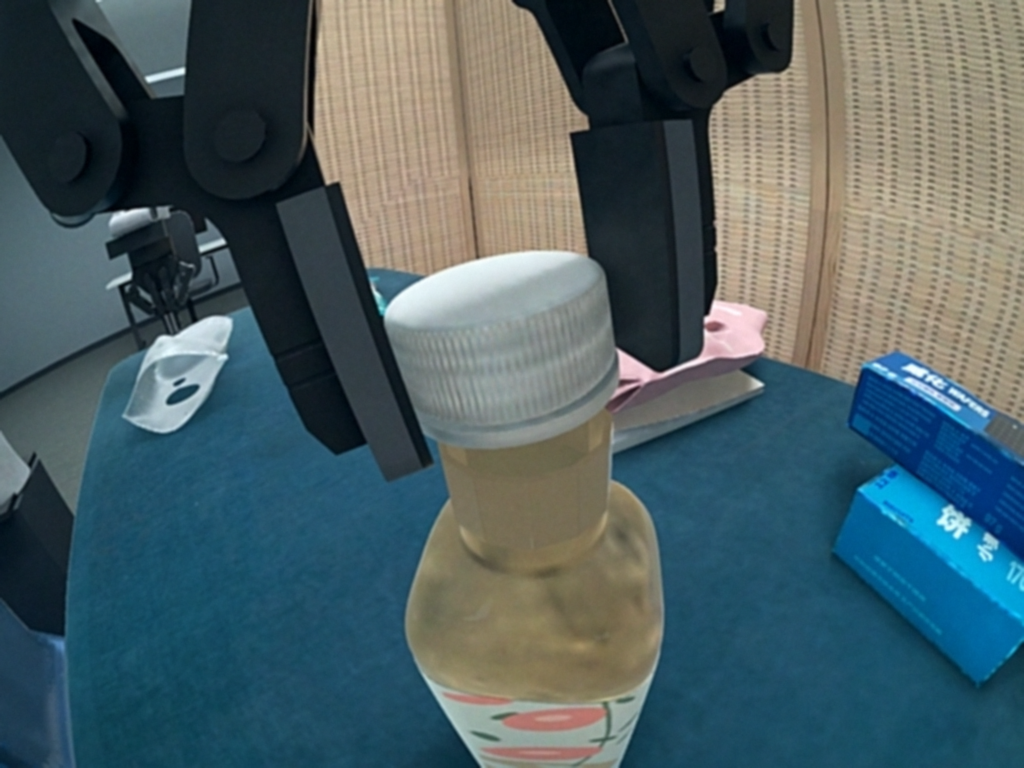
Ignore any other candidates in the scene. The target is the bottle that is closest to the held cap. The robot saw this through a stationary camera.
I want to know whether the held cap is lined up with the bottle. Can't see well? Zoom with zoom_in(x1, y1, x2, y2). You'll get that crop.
zoom_in(330, 180, 730, 580)
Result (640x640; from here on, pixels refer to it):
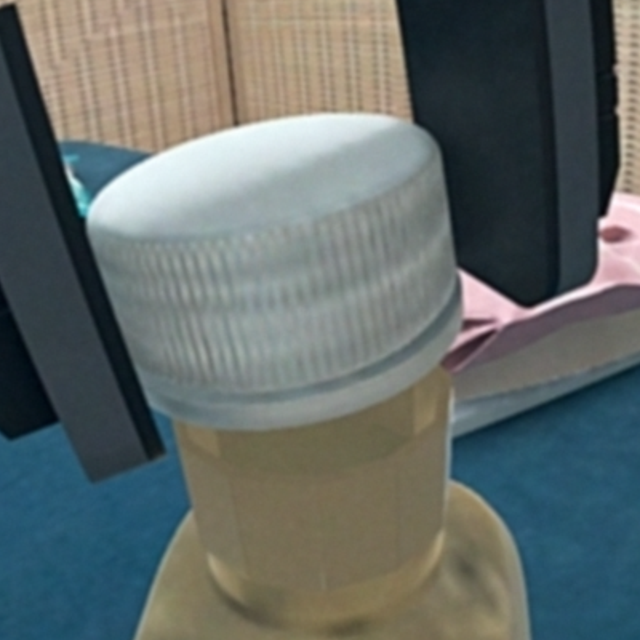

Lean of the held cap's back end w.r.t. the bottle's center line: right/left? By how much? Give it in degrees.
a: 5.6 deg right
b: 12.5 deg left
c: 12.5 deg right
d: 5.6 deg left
d

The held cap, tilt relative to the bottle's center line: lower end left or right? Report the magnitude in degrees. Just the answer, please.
right, 5.6 deg

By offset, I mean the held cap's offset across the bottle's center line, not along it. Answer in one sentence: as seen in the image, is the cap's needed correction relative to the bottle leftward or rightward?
Its needed correction is rightward.

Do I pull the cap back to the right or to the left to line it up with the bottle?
right

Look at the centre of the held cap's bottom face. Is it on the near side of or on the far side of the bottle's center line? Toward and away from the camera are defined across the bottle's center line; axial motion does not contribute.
far side

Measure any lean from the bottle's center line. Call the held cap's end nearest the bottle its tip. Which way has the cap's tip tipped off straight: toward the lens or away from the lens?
Away from the lens, by 2.0°.

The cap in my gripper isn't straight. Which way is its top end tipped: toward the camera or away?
Toward the camera.
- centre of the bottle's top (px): [310, 391]
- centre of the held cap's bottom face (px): [293, 322]
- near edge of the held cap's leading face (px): [303, 428]
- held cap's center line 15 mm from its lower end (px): [265, 196]
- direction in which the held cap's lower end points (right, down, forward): [0.19, 0.85, 0.50]
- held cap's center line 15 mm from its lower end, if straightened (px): [279, 192]
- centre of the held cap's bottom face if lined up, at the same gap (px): [304, 333]
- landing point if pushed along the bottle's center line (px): [299, 378]
